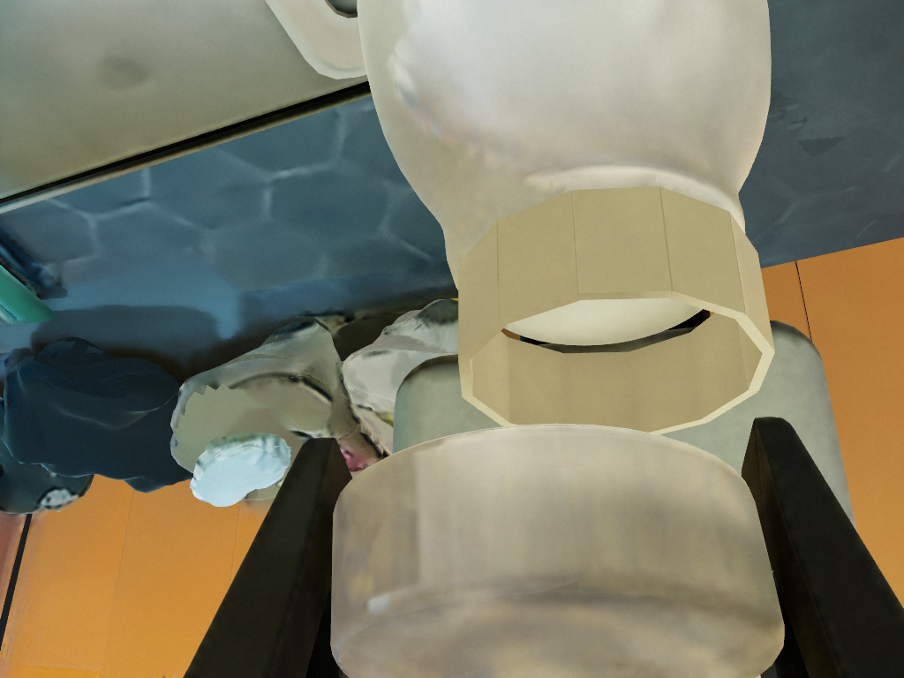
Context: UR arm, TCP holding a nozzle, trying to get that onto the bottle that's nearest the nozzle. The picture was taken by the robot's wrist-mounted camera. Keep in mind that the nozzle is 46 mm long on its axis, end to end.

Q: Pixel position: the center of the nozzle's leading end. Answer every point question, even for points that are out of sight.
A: (540, 509)

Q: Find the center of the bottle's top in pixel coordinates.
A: (612, 375)

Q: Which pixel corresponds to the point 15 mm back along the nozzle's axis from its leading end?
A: (543, 651)

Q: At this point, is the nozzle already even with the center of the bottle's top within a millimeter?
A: No

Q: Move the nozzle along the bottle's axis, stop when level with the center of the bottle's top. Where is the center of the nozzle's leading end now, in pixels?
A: (533, 336)

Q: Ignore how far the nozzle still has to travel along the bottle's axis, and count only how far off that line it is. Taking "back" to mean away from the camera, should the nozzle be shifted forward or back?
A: back

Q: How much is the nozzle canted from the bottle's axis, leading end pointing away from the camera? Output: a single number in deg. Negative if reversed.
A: 1

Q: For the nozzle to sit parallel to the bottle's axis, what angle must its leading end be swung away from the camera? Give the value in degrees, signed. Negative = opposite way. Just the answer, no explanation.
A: -1

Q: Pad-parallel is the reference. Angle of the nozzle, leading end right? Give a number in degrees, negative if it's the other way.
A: 1
